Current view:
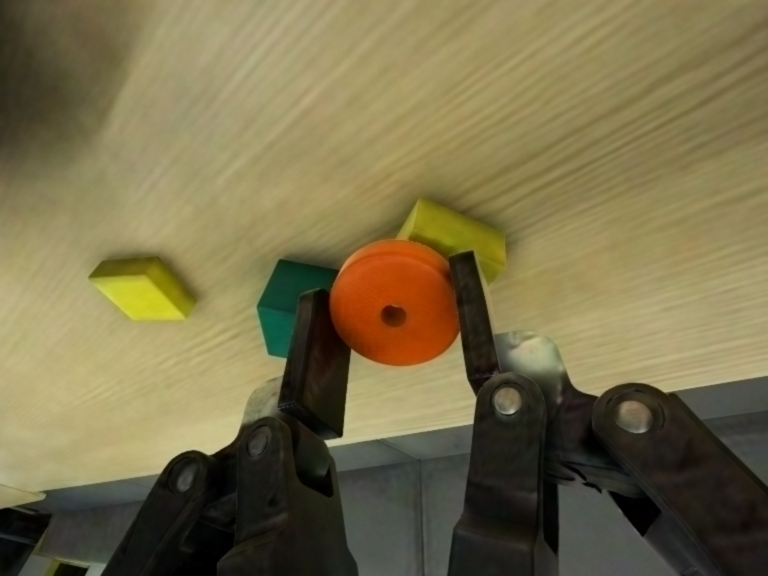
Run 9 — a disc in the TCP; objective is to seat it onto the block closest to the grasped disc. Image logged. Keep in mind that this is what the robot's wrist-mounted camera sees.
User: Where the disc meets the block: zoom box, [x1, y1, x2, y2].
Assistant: [260, 80, 600, 420]
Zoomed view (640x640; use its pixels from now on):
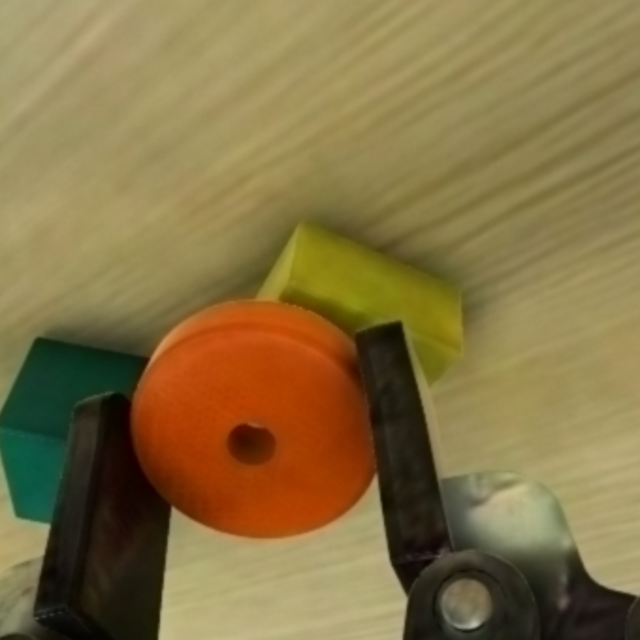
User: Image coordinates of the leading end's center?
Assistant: (260, 406)
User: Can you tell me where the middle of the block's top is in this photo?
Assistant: (333, 378)
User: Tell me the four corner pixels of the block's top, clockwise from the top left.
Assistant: (289, 282), (466, 356), (368, 456), (217, 398)
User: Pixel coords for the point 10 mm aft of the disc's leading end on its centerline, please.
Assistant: (253, 442)
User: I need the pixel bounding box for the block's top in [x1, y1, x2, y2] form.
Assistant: [217, 282, 466, 456]
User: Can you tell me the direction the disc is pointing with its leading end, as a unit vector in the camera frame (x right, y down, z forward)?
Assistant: [0.14, -0.50, 0.86]
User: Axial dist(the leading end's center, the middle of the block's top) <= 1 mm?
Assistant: no
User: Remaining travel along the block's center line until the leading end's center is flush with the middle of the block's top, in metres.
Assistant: 0.0124 m
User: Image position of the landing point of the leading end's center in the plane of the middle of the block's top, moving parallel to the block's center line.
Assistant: (271, 349)
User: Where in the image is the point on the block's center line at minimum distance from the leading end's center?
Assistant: (326, 436)
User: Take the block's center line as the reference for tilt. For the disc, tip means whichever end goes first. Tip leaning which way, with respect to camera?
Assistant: Away from the camera.
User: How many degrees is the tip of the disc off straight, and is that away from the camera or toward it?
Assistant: 19°, away from the camera
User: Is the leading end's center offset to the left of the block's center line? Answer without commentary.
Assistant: yes
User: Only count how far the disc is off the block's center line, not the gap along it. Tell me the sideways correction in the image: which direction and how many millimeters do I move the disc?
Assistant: Right, 10.9 mm
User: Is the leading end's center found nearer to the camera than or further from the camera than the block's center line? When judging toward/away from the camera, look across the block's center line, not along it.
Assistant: nearer
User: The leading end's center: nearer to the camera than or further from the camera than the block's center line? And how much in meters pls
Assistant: nearer, 0.0049 m
